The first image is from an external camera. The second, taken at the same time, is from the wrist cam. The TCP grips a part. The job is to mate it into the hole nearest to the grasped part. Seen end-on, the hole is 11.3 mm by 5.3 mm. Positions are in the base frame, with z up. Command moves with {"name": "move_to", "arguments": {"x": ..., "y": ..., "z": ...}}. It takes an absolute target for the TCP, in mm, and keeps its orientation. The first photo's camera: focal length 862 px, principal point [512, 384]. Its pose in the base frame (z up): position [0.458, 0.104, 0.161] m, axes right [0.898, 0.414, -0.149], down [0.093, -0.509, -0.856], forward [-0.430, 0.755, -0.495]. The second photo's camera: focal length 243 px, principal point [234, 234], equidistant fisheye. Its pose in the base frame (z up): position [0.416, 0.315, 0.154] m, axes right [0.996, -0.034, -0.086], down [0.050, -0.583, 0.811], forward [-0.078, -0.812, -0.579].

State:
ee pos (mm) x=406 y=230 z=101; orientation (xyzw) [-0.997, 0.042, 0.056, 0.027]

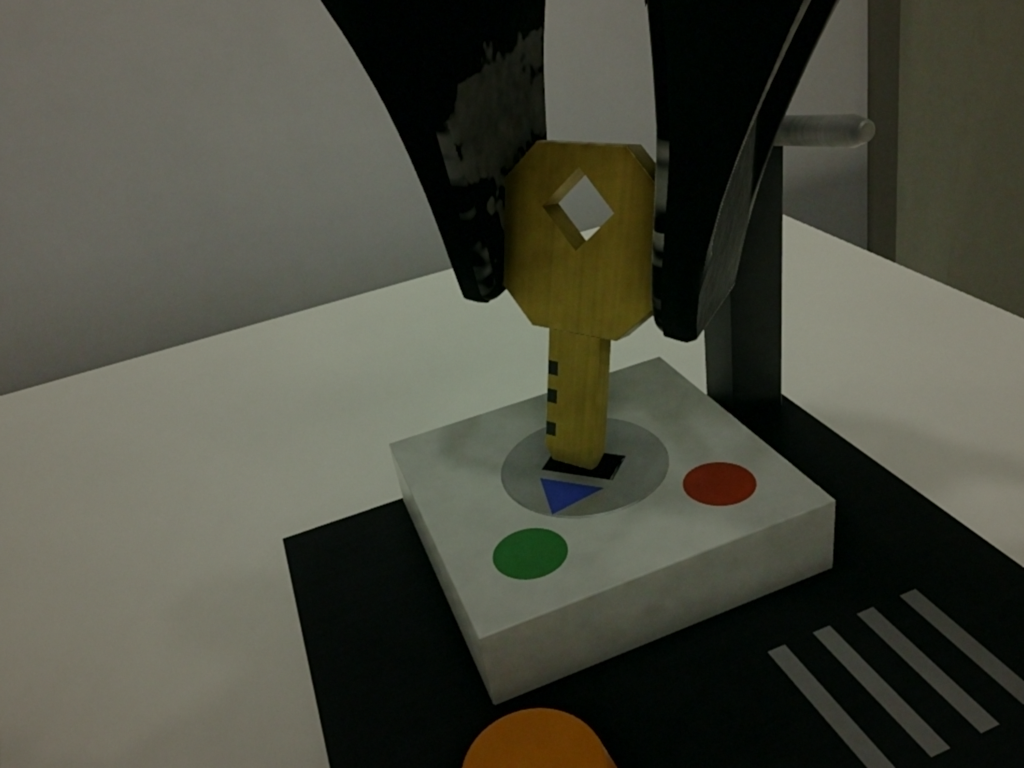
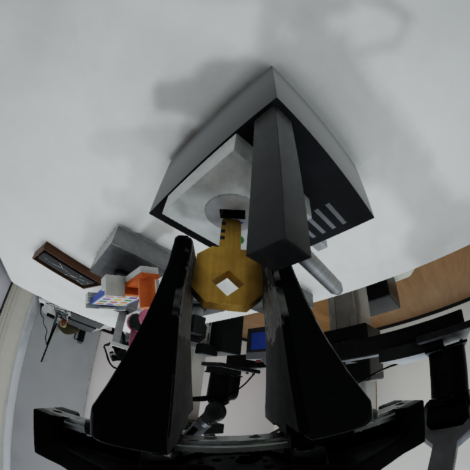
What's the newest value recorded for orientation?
[-0.997, 0.042, 0.056, 0.027]

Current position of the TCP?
x=406 y=230 z=101

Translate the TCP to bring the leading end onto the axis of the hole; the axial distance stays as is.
{"name": "move_to", "arguments": {"x": 407, "y": 233, "z": 101}}
